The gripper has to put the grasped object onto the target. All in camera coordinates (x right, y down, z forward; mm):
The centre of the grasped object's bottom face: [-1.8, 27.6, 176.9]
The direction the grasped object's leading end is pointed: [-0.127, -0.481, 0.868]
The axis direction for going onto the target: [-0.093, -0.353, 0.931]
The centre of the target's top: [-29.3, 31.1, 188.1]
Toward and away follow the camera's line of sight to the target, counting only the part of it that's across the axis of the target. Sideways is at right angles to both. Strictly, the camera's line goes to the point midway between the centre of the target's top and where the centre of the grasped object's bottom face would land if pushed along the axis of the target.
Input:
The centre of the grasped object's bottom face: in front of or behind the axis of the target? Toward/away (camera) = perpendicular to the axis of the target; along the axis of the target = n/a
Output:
In front
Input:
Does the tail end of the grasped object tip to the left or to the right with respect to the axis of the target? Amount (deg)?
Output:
Right, 2°
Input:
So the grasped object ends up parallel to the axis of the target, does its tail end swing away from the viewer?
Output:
No
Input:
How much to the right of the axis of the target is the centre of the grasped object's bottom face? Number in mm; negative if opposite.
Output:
26.4
